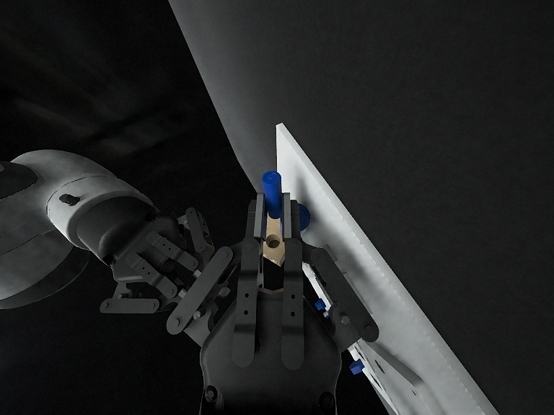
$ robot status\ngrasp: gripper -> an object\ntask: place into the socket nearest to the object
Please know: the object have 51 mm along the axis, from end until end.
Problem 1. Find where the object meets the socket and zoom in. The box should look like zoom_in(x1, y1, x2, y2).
zoom_in(220, 150, 330, 260)
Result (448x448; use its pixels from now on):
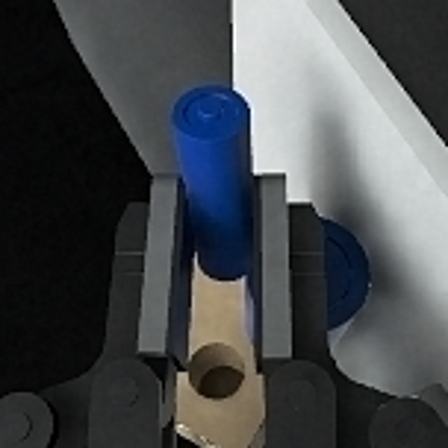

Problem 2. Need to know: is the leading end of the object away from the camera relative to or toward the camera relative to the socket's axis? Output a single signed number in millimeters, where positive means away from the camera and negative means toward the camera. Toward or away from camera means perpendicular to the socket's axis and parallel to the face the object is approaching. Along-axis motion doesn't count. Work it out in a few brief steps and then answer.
Leading end at [226, 258], socket at [216, 371]
Gap along the axis ≈ 76.2 mm
Pushed straight in, it lands at [244, 347]
Its miss has a component of 15.1 px away from the camera
Scale that way ≈ 2.84 px/mm
Offset = 15.1 / 2.84 = 5.3 mm
Answer: +5.3

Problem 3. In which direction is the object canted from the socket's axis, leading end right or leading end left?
left

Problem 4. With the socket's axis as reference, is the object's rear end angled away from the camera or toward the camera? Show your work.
If it were straight, the object would be seen about 24° from end-on
It's seen about 32° from end-on
Its rear end leans 32 - 24 = 8° away from the camera, so its leading end points toward the camera
Answer: away
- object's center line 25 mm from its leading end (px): [219, 195]
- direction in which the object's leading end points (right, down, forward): [0.05, 0.56, 0.83]
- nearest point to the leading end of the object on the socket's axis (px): [185, 291]
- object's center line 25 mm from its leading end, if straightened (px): [216, 209]
